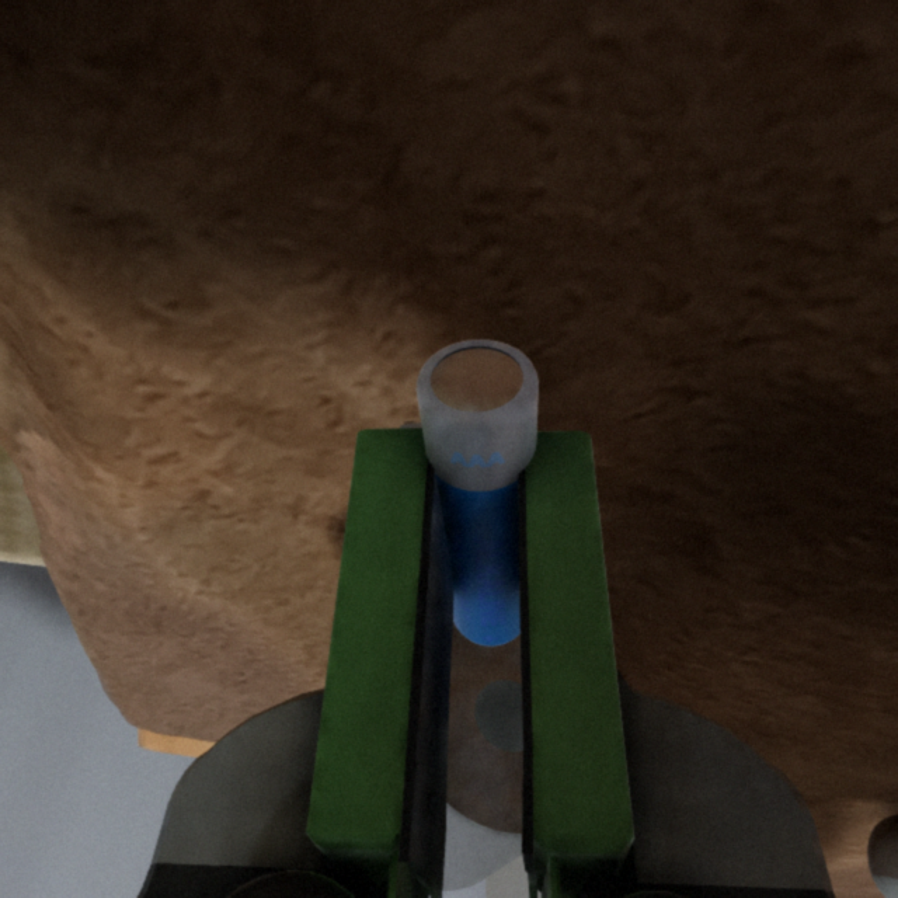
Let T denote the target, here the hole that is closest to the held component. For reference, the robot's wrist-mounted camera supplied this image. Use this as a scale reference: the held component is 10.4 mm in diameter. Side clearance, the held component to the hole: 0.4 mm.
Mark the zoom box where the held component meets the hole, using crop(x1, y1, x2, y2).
crop(140, 360, 630, 850)
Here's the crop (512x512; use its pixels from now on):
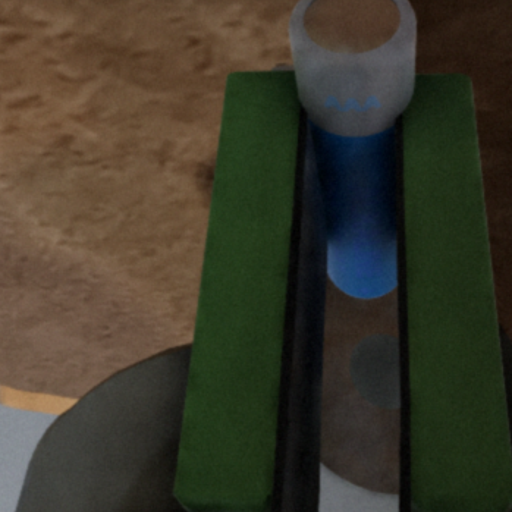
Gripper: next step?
Swing the held component's back end 18 degrees to the right, pivoting on its leading end. Shift the held component 9.4 mm to the right and 4.5 mm toward the bottom of the picture. Then push it straight in.
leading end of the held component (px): [366, 265]
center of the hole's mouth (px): [385, 370]
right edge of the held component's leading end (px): [406, 264]
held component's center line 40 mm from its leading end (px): [353, 53]
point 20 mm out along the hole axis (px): [432, 314]
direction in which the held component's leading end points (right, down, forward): [0.07, 0.63, 0.77]
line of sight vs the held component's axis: 26 degrees
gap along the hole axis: 22.7 mm
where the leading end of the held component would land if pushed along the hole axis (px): [324, 335]
